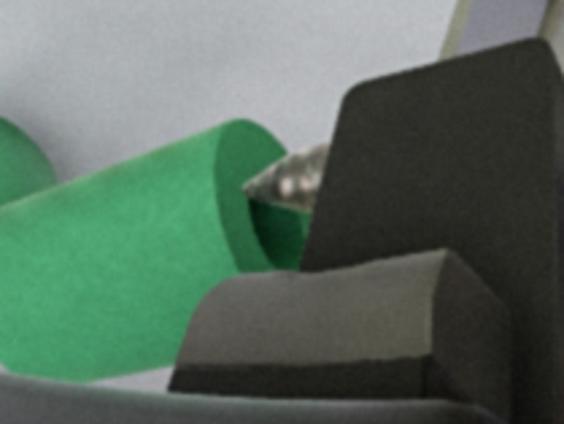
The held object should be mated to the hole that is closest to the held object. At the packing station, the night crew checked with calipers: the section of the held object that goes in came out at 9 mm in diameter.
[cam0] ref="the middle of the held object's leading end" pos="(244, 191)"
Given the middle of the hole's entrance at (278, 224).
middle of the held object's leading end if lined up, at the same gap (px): (295, 218)
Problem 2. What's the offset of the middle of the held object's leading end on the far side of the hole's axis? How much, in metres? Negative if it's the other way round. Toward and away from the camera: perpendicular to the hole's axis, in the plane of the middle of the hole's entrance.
-0.011
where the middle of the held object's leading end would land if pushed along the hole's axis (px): (226, 197)
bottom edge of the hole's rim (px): (297, 275)
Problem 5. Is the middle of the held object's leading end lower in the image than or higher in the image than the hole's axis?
higher
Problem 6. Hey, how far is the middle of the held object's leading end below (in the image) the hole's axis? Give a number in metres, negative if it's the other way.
-0.005
